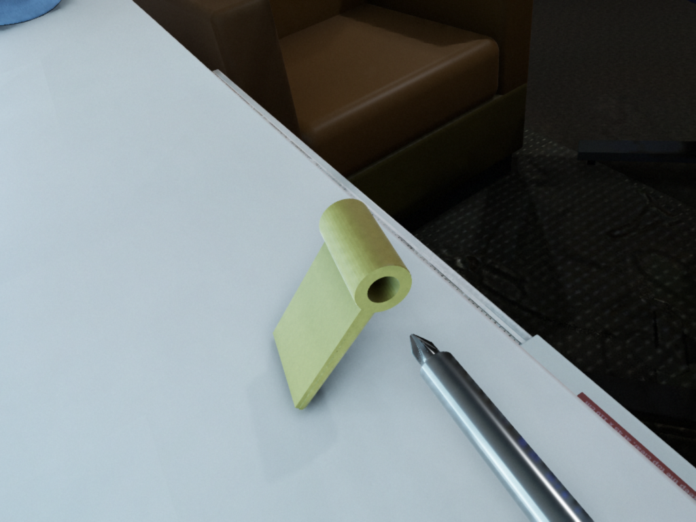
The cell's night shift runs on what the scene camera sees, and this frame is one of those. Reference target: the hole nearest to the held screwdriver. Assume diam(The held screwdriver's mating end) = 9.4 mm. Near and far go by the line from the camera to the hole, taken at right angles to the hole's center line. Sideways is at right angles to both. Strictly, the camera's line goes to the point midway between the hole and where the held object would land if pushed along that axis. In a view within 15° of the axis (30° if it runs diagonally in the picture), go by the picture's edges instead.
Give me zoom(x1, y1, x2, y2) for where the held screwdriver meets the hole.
zoom(240, 230, 490, 480)
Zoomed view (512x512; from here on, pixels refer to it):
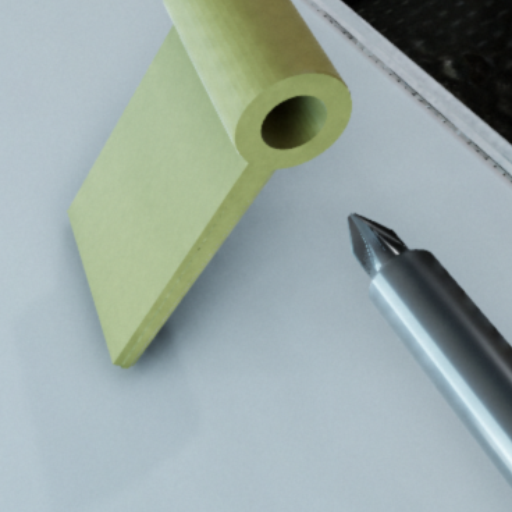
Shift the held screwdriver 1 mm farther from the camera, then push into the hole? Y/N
No. Tilt the held screwdriver's tail end 7.4° left, pivoting on its leading end. Then make that move, and push it straight in.
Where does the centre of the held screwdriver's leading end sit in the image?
(351, 215)
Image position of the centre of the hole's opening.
(294, 123)
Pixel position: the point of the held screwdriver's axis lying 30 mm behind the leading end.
(498, 399)
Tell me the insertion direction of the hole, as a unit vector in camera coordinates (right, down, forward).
[-0.32, -0.61, 0.72]
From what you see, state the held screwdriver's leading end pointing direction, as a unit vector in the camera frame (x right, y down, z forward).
[-0.44, -0.55, 0.71]
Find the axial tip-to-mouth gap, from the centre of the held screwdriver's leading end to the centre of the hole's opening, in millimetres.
19 mm
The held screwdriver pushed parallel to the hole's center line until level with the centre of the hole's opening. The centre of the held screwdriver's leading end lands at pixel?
(295, 118)
